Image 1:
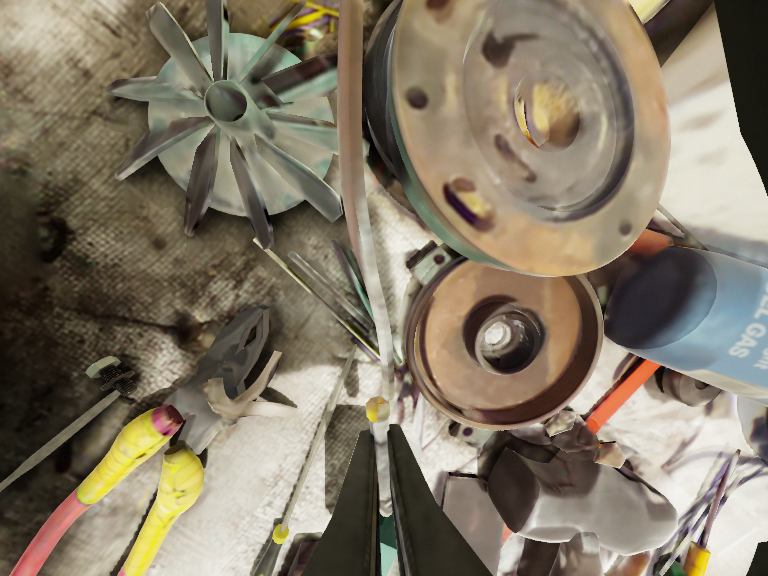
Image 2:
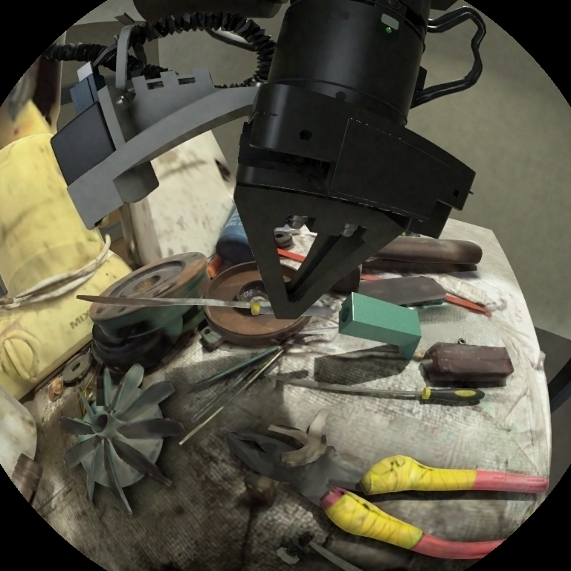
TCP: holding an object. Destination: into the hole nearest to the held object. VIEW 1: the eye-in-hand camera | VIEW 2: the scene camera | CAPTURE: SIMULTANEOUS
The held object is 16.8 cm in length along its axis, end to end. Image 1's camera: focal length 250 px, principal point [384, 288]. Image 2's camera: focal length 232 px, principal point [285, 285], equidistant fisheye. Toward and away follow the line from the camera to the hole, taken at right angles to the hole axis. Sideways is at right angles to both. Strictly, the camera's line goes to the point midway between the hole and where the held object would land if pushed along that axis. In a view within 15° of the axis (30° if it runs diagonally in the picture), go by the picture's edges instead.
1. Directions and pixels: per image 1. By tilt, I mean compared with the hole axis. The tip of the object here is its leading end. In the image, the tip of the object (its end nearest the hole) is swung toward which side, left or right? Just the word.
right

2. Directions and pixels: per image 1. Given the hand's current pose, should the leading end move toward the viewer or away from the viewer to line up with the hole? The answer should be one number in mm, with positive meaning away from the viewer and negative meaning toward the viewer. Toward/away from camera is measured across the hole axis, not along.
0

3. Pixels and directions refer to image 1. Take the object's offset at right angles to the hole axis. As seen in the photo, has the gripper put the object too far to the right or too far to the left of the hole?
It has put it too far to the right.

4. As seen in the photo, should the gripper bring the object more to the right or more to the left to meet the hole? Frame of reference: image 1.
It should bring it more to the left.

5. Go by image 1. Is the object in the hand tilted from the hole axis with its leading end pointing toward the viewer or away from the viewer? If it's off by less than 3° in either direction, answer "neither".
neither
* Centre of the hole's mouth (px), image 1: [377, 509]
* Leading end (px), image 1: [386, 511]
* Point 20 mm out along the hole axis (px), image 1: [385, 483]
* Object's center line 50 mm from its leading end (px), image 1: [378, 416]
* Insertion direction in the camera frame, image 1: [-0.17, 0.89, 0.43]
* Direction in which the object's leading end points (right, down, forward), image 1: [0.06, 0.94, 0.34]
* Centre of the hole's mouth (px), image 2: [345, 314]
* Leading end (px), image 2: [340, 307]
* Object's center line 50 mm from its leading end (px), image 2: [260, 306]
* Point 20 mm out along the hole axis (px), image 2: [315, 306]
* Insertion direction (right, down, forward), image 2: [0.96, 0.26, 0.14]
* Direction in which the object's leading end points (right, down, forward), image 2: [0.97, 0.03, 0.25]
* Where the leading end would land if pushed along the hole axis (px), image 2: [345, 308]
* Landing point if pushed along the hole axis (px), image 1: [384, 515]

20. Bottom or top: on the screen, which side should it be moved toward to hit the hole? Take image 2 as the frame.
bottom

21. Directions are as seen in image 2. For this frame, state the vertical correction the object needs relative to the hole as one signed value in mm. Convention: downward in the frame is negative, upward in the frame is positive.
-3 mm
